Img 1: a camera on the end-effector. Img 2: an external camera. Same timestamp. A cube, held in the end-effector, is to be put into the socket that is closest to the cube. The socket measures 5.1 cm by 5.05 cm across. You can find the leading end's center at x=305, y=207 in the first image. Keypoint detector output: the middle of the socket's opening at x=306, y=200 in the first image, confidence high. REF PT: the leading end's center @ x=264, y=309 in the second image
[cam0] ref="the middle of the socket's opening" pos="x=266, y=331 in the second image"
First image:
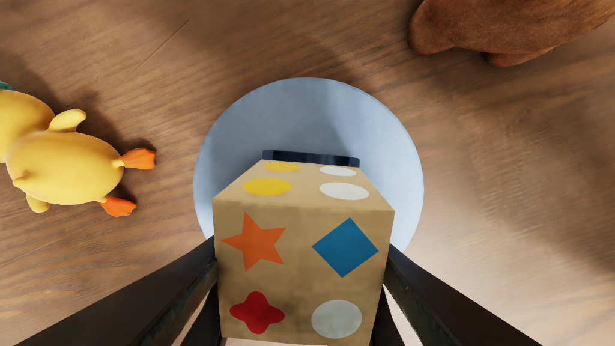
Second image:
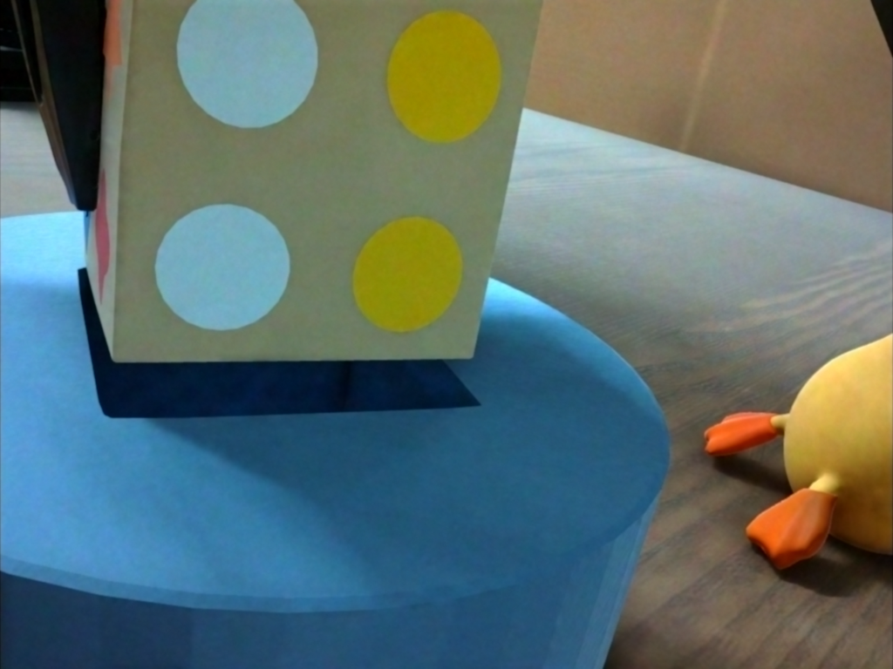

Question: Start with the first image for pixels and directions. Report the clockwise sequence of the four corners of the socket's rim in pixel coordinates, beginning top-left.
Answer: x=262, y=147, x=361, y=157, x=347, y=248, x=257, y=239

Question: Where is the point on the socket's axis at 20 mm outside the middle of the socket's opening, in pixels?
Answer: x=305, y=215

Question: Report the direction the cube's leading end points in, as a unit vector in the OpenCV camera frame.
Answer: [0.03, -0.28, 0.96]

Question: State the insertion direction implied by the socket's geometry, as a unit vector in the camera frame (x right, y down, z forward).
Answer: [0.03, -0.20, 0.98]

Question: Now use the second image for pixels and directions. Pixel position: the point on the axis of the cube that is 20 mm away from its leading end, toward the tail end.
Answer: x=276, y=178

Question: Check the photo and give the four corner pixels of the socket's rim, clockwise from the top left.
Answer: x=75, y=265, x=368, y=278, x=487, y=409, x=99, y=420

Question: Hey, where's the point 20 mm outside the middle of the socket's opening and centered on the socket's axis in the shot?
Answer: x=282, y=203

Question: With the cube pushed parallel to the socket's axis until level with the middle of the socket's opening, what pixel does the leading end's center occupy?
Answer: x=262, y=323

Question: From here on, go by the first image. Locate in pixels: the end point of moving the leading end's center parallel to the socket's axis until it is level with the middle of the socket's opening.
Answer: x=305, y=206

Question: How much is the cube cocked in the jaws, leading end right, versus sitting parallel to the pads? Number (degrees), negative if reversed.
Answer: 2

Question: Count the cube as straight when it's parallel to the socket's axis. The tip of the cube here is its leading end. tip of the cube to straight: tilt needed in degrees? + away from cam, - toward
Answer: +5°

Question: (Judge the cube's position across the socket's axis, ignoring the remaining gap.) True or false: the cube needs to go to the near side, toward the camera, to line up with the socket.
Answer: True

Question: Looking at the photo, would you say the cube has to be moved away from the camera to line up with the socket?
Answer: No

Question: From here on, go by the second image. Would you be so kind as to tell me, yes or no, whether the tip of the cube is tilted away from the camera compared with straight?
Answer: No

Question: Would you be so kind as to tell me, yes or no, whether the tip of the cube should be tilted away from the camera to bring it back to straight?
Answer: Yes
